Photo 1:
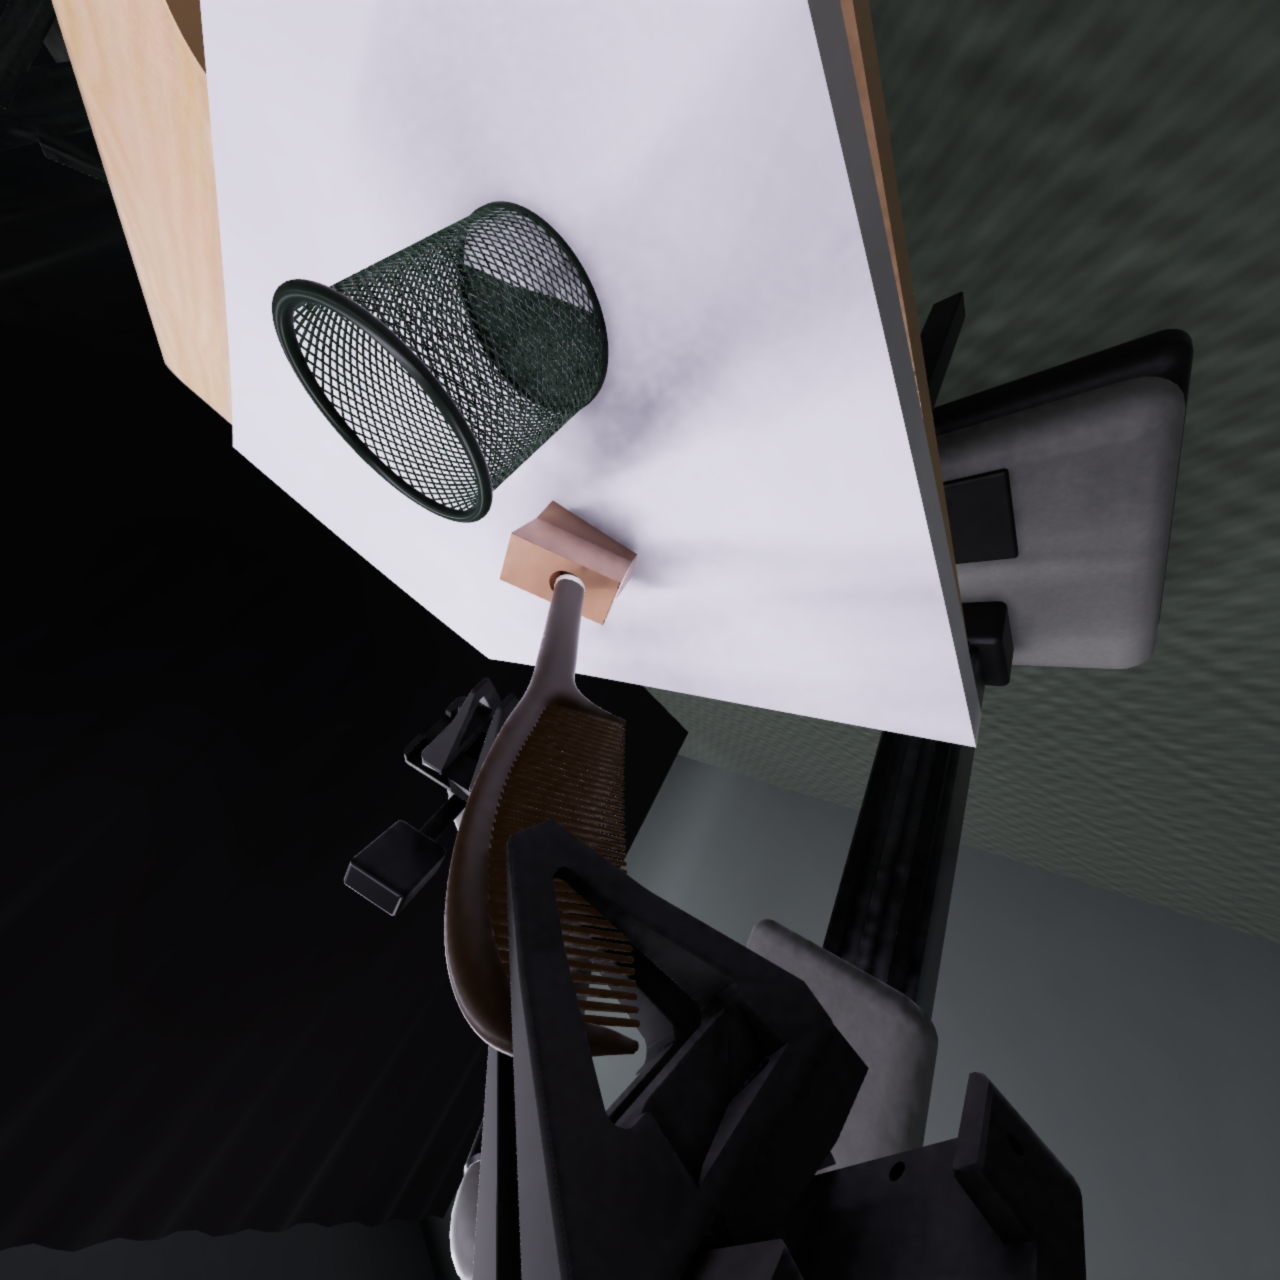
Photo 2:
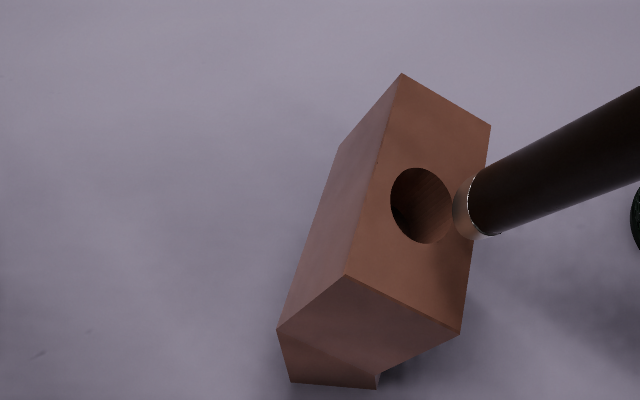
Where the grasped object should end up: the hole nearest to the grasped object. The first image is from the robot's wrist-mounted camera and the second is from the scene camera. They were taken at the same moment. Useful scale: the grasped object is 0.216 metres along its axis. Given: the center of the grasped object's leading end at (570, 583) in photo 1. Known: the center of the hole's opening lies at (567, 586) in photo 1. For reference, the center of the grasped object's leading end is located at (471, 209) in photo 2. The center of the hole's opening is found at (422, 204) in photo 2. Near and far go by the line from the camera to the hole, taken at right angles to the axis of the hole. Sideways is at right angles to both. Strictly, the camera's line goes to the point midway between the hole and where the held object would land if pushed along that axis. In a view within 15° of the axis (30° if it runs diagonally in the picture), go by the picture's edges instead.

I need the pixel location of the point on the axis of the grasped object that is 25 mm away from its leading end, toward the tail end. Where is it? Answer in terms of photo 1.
(567, 602)
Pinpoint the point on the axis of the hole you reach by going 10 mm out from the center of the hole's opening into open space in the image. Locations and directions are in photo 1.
(562, 591)
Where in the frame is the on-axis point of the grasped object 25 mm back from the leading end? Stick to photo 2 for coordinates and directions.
(534, 181)
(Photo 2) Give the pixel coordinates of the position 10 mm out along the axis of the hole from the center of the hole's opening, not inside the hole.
(442, 187)
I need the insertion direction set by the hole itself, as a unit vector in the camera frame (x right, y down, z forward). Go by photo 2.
[-0.42, 0.45, 0.79]
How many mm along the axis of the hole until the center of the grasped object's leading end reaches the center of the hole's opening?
12 mm
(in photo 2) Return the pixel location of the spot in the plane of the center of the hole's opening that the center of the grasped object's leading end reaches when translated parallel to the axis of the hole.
(445, 228)
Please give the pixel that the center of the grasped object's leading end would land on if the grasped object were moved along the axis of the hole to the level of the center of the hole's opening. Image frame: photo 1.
(576, 577)
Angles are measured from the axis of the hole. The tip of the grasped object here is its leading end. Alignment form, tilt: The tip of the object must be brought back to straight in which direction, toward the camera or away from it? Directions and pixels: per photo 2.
The tip must be brought back 11° toward the camera.
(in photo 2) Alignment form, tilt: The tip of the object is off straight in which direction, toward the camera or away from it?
The tip is off straight by 11° away from the camera.
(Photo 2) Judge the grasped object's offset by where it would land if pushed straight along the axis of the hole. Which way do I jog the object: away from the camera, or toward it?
toward
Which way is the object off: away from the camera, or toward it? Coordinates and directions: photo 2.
away
